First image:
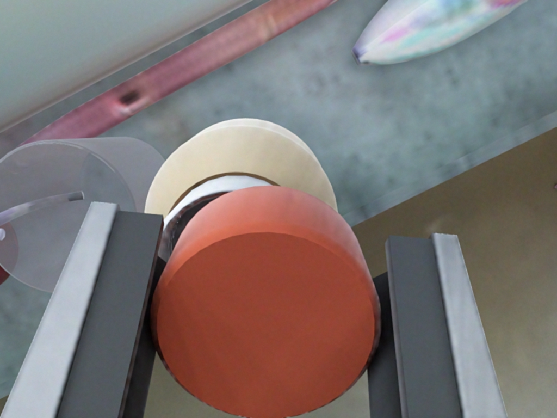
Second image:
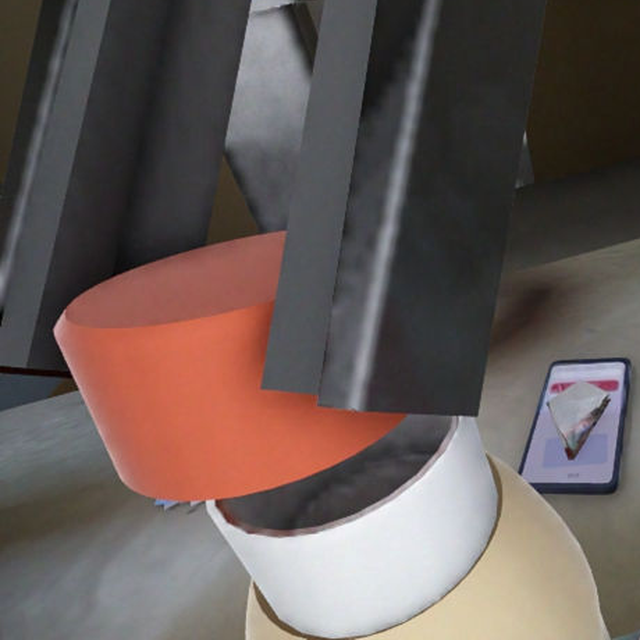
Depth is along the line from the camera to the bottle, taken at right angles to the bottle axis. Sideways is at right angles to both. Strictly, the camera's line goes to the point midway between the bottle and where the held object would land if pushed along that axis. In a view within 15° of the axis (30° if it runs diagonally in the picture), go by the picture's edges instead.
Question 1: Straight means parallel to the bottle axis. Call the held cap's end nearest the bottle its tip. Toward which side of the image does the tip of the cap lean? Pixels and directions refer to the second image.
Left
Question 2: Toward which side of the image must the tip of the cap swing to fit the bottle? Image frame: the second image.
Right
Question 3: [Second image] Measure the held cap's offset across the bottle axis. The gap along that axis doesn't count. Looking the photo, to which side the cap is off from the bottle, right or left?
Left
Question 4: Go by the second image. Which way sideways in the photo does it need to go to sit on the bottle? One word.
right
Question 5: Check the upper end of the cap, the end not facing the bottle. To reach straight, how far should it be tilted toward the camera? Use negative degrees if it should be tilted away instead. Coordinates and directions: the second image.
4°
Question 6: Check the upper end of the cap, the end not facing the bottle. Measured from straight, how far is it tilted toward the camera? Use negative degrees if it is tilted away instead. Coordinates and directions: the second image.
-4°
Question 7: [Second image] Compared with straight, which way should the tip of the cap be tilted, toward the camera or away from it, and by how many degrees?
Away from the camera, 4°
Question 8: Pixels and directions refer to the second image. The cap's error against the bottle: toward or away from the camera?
Away
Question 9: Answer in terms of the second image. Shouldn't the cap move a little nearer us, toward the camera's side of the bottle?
Yes
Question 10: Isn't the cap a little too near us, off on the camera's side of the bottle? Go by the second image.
No
